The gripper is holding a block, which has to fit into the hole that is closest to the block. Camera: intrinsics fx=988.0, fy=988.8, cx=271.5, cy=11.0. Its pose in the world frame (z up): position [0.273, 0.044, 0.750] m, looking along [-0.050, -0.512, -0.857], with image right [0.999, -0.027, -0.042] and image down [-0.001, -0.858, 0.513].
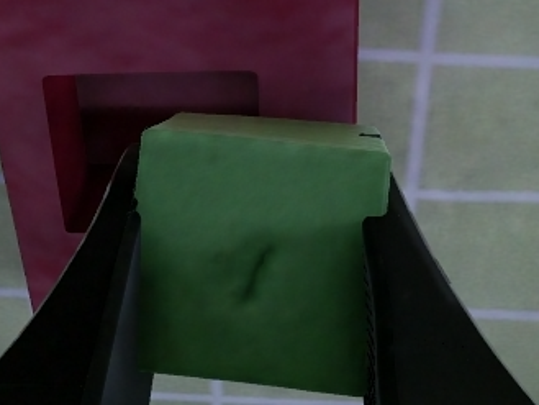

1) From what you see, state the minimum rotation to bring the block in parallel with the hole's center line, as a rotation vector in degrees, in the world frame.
[34, -1, 0]
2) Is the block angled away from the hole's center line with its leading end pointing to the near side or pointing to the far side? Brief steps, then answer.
If it were straight, the block would be seen about 43° from end-on
It's seen about 9° from end-on
Its tail end leans 43 - 9 = 34° to the near side, so its leading end points to the far side
Answer: far side
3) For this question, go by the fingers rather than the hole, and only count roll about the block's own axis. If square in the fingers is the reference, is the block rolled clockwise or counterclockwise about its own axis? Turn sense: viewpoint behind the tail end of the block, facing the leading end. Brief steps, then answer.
Across its leading end, its midline runs from [164, 206] to [369, 228]
Square in the fingers, that would run from [164, 218] to [369, 216]
So it's rolled about 7° clockwise
Answer: clockwise
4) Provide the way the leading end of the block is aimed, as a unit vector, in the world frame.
[-0.01, -0.56, -0.83]
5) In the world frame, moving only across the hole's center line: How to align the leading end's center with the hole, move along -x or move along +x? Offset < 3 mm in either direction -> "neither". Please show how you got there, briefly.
Move right ≈ -20.9 mm, along [0.99, -0.17, 0.00]
Move to the far side ≈ 1.2 mm, along [-0.17, -0.99, 0.00]
x: -20.9 × 0.99 + 1.2 × -0.17 = -20.9 mm
Answer: -x
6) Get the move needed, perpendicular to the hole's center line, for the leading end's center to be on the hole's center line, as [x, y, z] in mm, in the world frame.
[-20.8, 2.3, 0.0]
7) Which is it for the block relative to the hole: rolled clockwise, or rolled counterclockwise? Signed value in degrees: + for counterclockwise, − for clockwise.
-6
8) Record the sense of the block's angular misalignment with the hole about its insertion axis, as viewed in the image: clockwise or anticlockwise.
clockwise
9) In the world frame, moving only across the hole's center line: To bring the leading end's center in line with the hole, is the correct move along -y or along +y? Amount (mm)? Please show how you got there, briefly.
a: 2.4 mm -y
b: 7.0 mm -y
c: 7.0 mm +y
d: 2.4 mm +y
Move right ≈ -20.9 mm, along [0.99, -0.17, 0.00]
Move to the far side ≈ 1.2 mm, along [-0.17, -0.99, 0.00]
y: -20.9 × -0.17 + 1.2 × -0.99 = 2.4 mm
Answer: d
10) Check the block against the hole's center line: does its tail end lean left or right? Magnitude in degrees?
left, 5°
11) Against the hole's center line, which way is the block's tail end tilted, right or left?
left
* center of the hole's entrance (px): [156, 156]
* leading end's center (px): [266, 217]
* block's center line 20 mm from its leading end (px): [260, 238]
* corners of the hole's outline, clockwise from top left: [36, 70], [257, 71], [264, 234], [65, 232]
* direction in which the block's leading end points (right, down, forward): [0.04, 0.05, 1.00]
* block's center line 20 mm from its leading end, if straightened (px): [260, 307]
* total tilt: 34°
